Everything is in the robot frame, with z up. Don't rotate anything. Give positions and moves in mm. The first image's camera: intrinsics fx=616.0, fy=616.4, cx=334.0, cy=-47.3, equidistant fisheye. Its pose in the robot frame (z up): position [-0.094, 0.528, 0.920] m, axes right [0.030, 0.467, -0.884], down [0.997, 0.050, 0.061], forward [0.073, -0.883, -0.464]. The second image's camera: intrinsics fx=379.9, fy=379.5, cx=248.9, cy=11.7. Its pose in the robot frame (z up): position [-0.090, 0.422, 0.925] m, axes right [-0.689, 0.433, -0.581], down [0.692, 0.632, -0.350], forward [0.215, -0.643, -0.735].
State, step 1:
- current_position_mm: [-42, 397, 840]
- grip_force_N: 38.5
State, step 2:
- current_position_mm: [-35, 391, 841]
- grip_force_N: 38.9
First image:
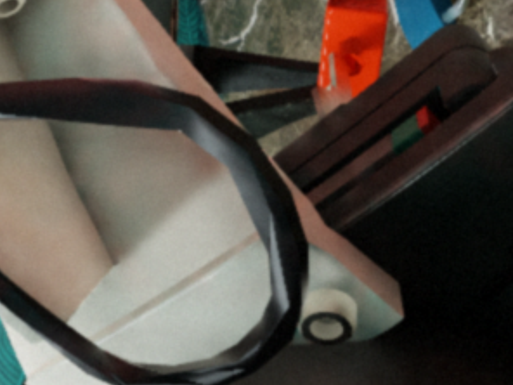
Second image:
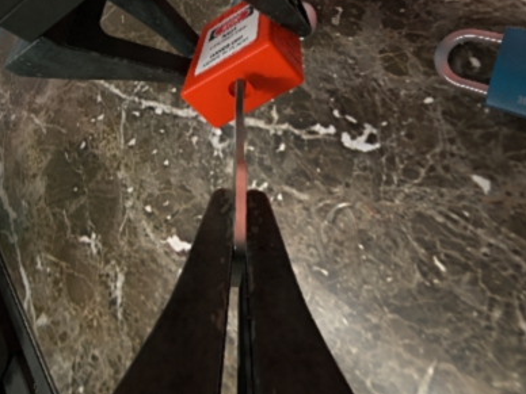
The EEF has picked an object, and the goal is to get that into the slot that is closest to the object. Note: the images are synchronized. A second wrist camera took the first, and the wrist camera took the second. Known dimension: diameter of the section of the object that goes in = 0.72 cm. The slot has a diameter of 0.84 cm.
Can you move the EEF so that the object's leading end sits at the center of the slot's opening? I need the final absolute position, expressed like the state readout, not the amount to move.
[-32, 390, 836]

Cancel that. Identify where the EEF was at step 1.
[-42, 397, 840]
